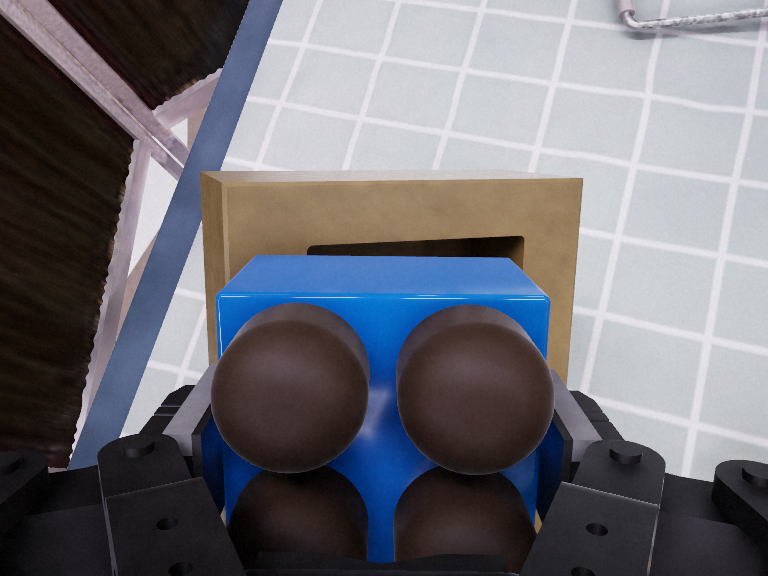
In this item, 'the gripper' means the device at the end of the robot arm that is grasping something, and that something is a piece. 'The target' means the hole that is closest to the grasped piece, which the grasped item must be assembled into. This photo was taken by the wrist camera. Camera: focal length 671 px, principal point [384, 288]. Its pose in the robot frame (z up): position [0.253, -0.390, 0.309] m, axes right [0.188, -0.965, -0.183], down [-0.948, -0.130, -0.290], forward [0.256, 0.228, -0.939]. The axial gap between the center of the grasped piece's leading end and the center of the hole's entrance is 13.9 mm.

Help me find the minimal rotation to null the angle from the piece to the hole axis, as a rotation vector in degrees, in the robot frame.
[18, 1, 10]

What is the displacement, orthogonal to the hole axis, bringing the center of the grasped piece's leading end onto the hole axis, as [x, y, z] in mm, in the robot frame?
[5.7, -13.4, -8.0]

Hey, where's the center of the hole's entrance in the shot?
[419, 353]

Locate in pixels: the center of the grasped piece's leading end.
[381, 378]

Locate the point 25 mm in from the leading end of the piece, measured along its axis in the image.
[381, 420]

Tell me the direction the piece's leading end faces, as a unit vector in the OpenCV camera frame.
[-0.01, -0.23, 0.97]

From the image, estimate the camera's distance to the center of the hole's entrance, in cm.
18.6 cm

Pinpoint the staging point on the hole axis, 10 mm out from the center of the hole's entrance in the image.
[435, 365]

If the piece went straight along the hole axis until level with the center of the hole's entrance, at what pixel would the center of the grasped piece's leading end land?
[362, 360]

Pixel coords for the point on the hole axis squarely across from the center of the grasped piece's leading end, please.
[441, 370]
